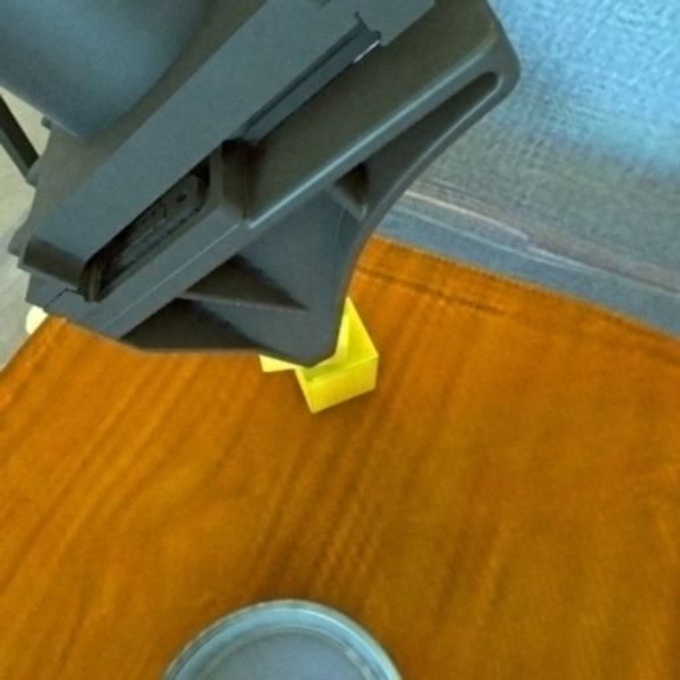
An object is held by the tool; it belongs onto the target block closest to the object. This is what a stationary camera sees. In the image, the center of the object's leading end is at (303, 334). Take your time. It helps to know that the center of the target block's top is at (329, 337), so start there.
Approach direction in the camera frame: [0.01, 0.49, 0.87]
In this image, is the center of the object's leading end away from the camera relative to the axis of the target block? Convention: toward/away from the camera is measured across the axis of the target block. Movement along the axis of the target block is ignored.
No
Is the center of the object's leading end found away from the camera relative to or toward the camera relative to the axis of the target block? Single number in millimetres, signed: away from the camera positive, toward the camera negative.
-1.2
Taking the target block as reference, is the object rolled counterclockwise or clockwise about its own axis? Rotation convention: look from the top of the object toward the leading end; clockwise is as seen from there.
Clockwise
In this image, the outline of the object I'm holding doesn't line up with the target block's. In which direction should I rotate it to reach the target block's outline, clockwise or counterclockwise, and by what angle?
Counterclockwise, 14.9°.
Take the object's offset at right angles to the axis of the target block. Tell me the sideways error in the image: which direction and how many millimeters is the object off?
Left, 9.5 mm
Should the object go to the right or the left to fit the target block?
It should go to the right.
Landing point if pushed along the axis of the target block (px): (304, 342)
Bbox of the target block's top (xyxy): [279, 295, 380, 384]
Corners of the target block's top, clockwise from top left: (279, 319), (349, 295), (380, 356), (307, 384)
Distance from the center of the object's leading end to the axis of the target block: 9.6 mm
